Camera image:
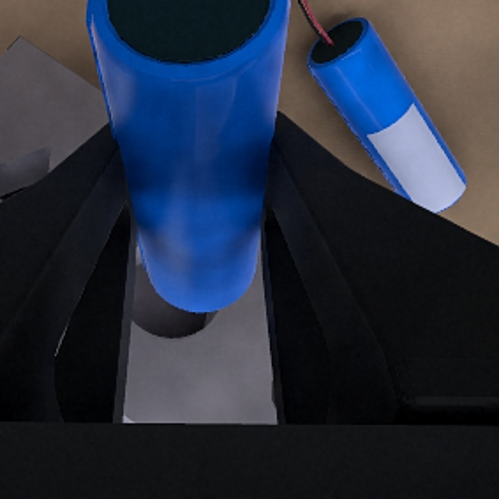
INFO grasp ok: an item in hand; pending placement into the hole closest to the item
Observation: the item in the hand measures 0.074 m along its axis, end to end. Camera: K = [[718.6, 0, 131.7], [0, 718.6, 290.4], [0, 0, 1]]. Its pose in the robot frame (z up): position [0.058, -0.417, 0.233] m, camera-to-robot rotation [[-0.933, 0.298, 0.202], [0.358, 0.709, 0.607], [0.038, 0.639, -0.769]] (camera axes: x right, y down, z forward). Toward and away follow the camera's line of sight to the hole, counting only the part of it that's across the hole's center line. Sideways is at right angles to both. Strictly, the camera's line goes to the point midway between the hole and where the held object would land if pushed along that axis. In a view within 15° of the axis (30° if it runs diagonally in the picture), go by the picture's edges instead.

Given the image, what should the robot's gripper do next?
Tilt the item's rear end 13° right, pivoting on its leading end. Shift the item 3.2 mm left and 3.7 mm farther from the camera. Then slide it straight in.
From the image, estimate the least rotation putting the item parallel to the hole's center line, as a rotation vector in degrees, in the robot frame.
[-8, -4, -10]
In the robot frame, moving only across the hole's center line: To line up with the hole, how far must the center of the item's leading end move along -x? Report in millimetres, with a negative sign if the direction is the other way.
0.3
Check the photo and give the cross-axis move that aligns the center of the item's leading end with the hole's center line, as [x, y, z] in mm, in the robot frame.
[-0.3, -2.9, -4.0]
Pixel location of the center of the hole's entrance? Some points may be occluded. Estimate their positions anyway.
(169, 286)
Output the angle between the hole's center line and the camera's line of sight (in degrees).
19°
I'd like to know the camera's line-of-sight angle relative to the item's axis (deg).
23°
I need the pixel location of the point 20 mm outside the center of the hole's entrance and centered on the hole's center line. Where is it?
(183, 261)
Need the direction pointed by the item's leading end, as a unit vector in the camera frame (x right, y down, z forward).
[0.11, 0.36, 0.93]
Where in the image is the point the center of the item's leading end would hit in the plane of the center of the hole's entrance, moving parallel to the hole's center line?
(173, 305)
